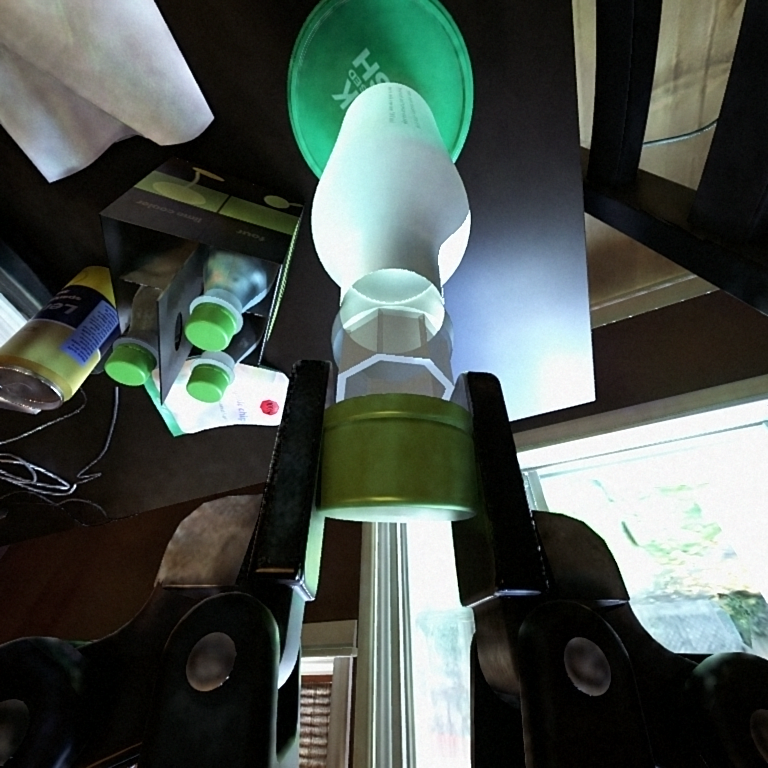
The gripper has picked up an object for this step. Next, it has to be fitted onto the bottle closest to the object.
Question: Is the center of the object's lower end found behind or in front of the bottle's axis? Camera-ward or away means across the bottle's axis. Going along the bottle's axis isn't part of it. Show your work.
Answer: Leading end at [395, 423], bottle at [393, 396]
Gap along the axis ≈ 3.9 mm
Pushed straight on, it lands at [395, 406]
Its miss has a component of 9.5 px away from the viewer
Scale that way ≈ 3.34 px/mm
Offset = 9.5 / 3.34 = 2.8 mm
Answer: behind
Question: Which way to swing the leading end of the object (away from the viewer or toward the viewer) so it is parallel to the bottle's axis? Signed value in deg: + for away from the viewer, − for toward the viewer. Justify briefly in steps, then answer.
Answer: If it were straight, the object would be seen about 55° from end-on
It's seen about 71° from end-on
Its rear end leans 71 - 55 = 16° away from the viewer, so its leading end points toward the viewer
Answer: 16
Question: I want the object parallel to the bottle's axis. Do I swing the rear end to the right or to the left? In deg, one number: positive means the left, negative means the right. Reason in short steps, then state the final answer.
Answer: Leading end at [395, 423]
10 mm back along its center line: [395, 478]
If it were straight, that would be at [396, 473]
The difference has a component of 1.5 px to the left
At about 5.96 px/mm, that's 1.5 / 5.96 = 0.3 mm
Its rear end leans asin(0.3 / 10) = 2° that way, so its leading end points to the right
Answer: -2
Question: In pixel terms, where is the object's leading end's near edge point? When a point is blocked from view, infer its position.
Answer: [394, 392]
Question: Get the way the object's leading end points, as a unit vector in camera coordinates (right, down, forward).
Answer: [0.02, -0.90, 0.43]
